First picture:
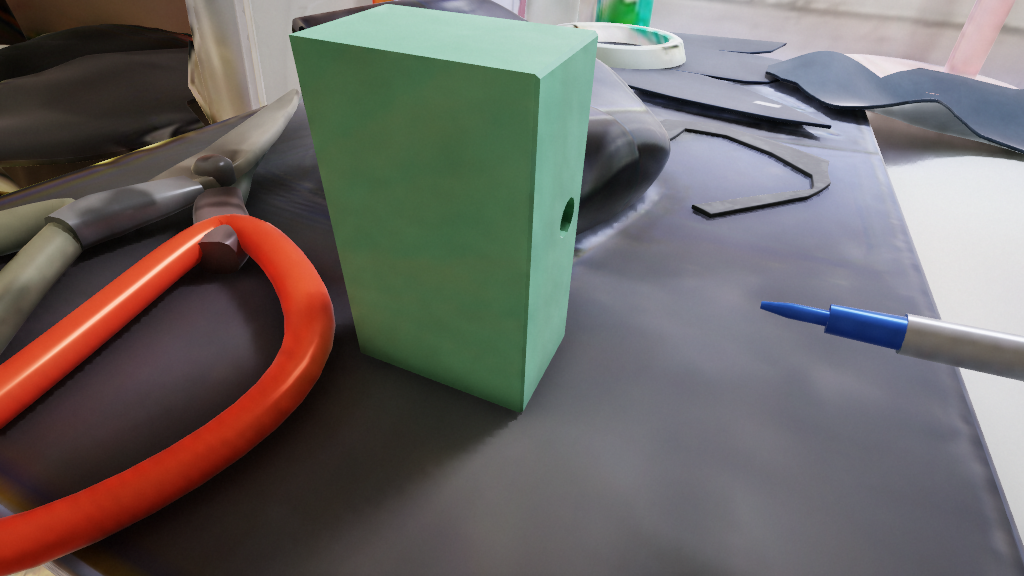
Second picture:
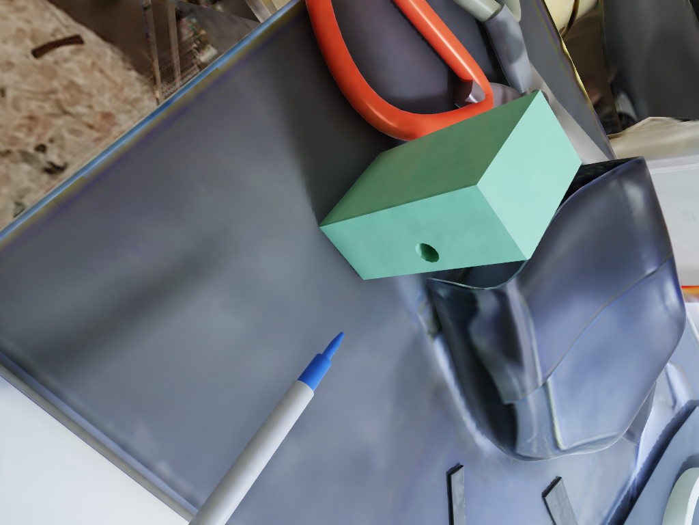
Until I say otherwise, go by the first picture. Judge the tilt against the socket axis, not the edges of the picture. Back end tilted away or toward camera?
toward
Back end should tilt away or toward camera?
away
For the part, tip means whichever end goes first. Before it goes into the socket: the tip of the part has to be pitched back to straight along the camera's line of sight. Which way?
Toward the lens
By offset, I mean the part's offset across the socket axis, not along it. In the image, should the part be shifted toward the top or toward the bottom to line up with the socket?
Toward the top
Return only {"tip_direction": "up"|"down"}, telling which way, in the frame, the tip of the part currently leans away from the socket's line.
{"tip_direction": "down"}
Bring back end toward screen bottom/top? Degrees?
Toward screen bottom, 4°
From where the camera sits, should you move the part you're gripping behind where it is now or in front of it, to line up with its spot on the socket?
Behind
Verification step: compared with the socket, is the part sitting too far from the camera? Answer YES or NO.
NO
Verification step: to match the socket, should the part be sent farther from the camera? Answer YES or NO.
YES
